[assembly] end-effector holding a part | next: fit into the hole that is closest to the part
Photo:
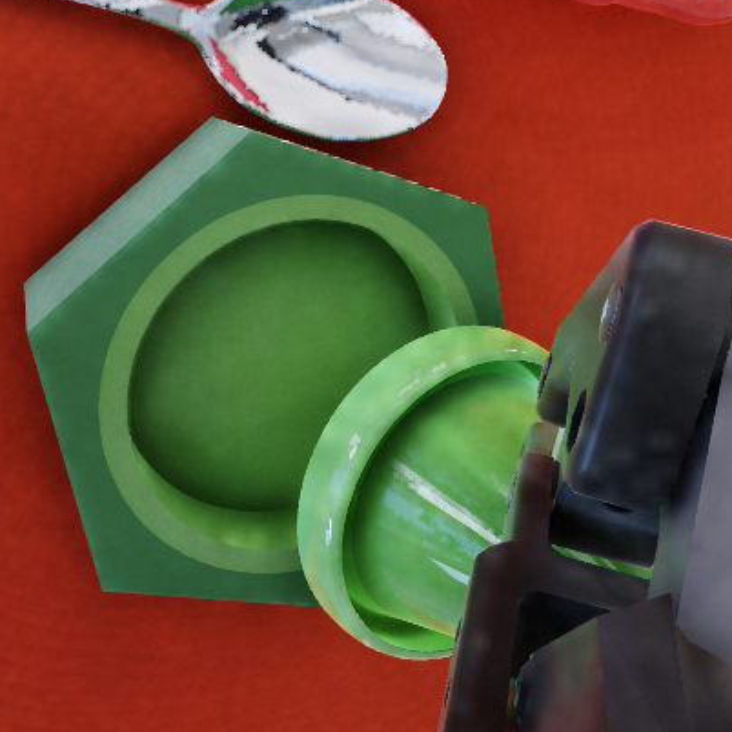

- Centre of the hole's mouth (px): (307, 387)
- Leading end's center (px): (444, 480)
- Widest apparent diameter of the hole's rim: 353 px
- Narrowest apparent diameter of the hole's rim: 309 px
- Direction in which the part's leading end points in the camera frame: [-0.57, -0.18, 0.80]
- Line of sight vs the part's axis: 43°
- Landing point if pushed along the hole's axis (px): (425, 461)
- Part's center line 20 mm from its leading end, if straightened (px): (486, 523)
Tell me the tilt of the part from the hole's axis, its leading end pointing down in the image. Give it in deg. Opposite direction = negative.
-2
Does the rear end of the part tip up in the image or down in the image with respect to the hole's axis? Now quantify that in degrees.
Down, 2°
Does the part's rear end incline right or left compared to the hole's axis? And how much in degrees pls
Right, 9°
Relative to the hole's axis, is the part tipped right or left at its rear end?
Right
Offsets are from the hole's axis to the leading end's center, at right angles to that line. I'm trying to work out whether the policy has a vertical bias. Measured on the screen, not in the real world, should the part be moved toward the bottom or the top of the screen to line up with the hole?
Top
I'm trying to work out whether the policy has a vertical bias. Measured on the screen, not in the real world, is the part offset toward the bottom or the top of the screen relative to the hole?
Bottom
